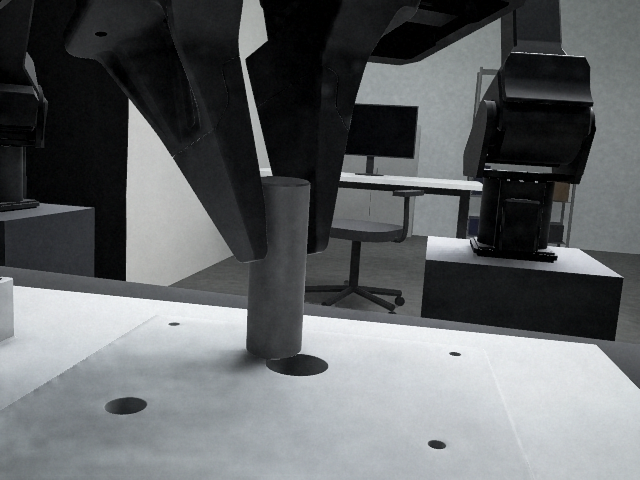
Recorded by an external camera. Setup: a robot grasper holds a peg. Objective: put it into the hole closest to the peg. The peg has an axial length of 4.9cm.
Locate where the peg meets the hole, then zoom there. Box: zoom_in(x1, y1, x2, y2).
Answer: zoom_in(120, 130, 410, 420)
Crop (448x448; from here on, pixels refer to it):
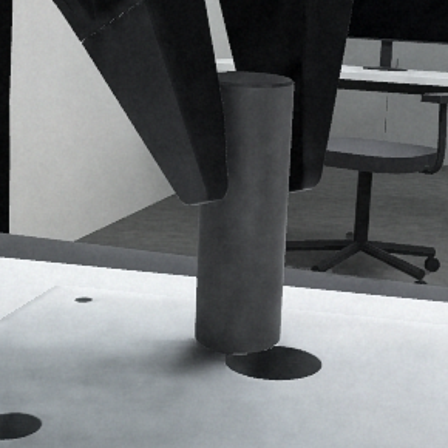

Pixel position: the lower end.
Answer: [237, 337]

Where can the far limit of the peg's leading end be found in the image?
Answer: [239, 320]

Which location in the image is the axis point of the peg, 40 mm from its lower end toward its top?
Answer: [246, 128]

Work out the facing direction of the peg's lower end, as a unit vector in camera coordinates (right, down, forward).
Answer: [-0.06, 0.97, 0.23]

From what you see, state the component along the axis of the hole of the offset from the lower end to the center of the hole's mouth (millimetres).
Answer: 1.4 mm

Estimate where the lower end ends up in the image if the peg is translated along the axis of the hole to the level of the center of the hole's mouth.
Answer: [237, 344]

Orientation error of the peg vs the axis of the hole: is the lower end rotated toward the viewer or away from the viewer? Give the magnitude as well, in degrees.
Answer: away, 5 degrees

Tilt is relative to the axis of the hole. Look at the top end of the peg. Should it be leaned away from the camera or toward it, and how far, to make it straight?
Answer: Away from the camera, 5 degrees

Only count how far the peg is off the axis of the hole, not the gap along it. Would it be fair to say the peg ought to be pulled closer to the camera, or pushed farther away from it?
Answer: pulled

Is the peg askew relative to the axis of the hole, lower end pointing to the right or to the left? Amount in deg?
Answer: 0 degrees
